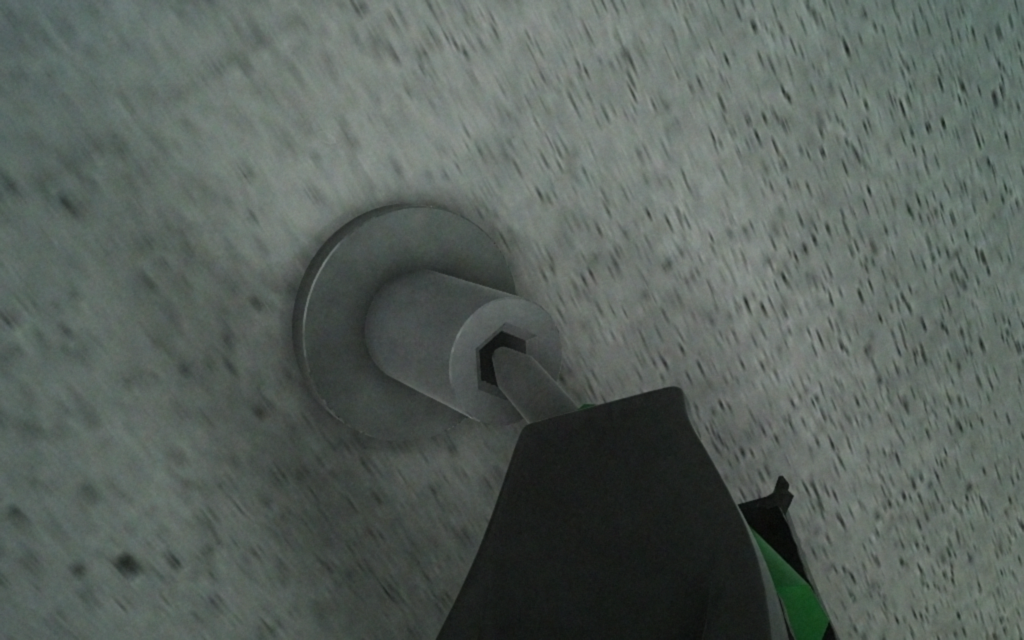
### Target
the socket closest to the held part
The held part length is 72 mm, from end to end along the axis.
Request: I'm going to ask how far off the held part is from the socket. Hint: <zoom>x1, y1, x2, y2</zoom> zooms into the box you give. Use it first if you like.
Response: <zoom>410, 200, 650, 440</zoom>
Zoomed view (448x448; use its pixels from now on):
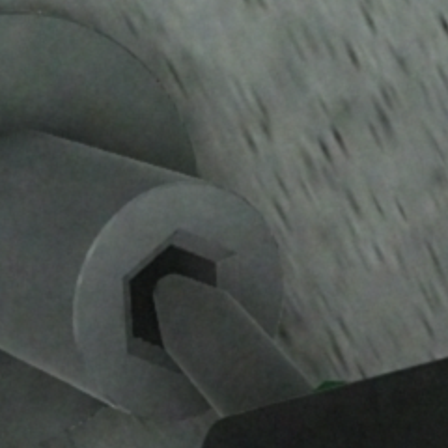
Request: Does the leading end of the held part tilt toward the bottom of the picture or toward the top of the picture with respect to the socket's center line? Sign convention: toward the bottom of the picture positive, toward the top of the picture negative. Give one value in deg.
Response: -15
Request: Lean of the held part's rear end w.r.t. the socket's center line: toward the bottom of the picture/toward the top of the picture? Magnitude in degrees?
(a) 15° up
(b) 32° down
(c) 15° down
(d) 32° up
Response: c
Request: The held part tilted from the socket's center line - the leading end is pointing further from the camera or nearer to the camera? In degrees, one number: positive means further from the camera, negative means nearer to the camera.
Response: 2
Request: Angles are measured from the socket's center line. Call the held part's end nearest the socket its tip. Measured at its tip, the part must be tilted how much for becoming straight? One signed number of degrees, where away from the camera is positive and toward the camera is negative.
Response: -2°
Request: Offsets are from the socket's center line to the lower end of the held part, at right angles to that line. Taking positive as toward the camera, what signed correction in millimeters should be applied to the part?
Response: -6.0 mm
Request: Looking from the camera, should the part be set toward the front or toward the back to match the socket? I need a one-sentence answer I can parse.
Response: It should be set toward the back.
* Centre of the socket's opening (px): (183, 303)
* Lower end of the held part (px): (169, 289)
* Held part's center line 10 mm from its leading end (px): (215, 342)
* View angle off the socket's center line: 34°
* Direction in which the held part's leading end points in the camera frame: [-0.38, -0.40, 0.83]
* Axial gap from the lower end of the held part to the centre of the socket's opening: 6.1 mm
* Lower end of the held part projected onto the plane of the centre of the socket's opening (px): (133, 275)
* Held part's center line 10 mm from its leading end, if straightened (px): (232, 314)
